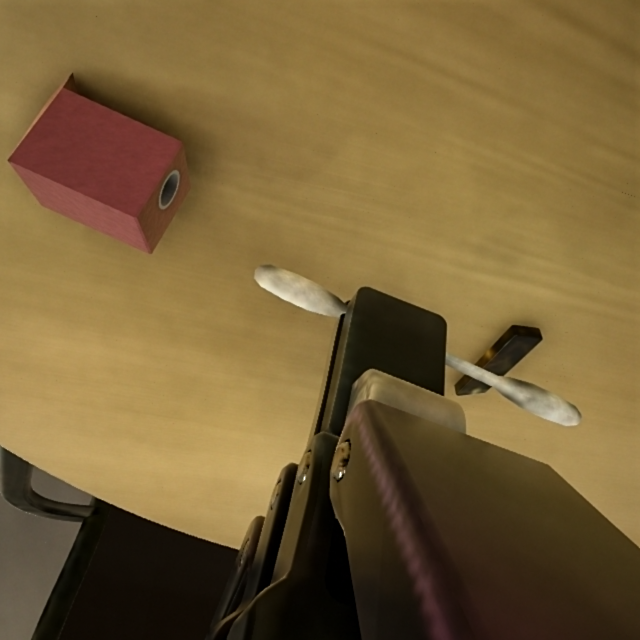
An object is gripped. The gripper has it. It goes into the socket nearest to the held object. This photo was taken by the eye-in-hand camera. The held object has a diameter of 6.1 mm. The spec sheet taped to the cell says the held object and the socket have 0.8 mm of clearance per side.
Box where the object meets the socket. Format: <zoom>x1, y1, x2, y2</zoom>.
<zoom>30, 60, 420, 450</zoom>
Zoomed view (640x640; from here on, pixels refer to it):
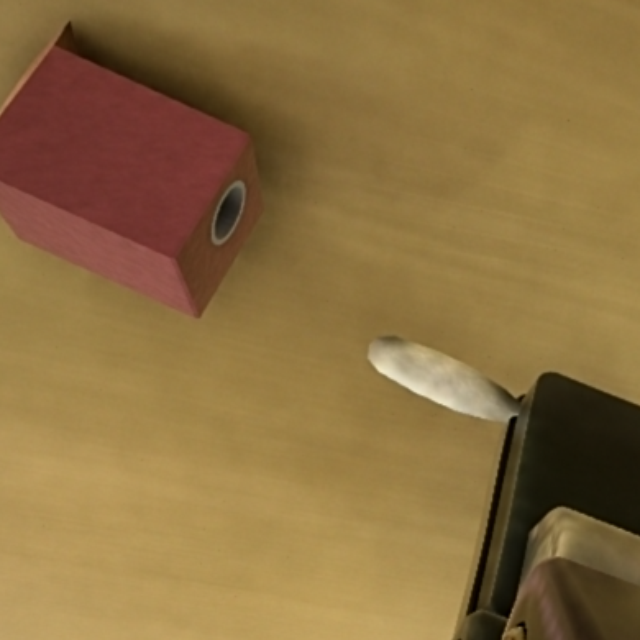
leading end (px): [369, 345]
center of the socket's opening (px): [228, 213]
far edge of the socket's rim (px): [237, 218]
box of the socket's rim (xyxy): [214, 186, 242, 239]
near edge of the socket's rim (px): [219, 207]
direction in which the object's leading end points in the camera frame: [-0.91, -0.41, -0.09]
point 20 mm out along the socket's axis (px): [362, 273]
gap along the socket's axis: 25.5 mm
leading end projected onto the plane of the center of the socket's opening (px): [192, 265]
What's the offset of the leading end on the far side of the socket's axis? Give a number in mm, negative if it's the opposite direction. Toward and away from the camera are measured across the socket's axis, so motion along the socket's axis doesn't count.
-5.0
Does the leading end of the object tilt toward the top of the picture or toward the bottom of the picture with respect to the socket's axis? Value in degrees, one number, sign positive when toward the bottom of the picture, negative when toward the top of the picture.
-1
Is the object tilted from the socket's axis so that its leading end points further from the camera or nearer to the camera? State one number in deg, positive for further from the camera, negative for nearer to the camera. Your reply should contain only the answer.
-4
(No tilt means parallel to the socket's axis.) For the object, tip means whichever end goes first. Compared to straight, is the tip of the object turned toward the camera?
Yes
